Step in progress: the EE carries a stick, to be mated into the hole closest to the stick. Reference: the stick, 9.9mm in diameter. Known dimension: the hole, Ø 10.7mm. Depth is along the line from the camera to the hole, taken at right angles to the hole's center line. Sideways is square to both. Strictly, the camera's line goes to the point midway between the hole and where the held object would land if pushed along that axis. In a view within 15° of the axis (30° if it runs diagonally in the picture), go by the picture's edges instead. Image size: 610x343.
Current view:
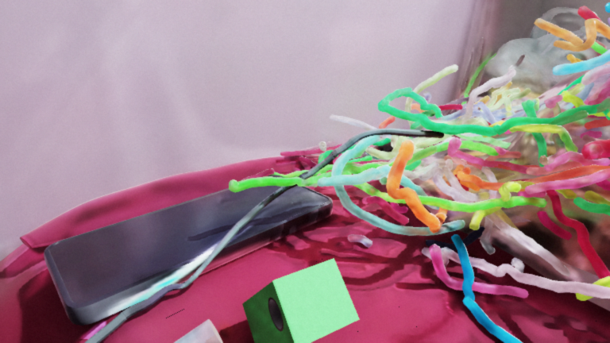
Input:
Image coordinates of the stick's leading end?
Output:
[215, 331]
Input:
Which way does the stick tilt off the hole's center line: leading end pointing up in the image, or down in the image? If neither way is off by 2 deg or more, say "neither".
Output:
up
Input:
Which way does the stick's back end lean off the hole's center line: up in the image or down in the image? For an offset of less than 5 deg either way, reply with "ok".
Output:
down
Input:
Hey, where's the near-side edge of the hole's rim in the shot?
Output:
[280, 312]
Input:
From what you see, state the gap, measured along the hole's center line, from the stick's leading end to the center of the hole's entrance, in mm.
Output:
21
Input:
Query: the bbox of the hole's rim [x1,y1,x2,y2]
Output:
[269, 299, 282, 329]
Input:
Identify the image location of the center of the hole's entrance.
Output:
[275, 314]
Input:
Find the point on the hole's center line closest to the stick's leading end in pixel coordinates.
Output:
[218, 337]
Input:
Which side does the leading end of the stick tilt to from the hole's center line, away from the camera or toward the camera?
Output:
toward
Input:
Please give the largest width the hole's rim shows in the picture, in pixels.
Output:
31
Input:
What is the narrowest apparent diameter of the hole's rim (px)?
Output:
9
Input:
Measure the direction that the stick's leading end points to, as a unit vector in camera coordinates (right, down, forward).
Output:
[0.82, -0.50, 0.29]
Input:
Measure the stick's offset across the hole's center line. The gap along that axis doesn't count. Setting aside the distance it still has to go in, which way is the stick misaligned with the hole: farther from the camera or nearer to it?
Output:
Farther
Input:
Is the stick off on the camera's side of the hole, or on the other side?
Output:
the other side
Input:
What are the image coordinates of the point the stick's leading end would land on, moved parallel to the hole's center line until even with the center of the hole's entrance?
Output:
[271, 309]
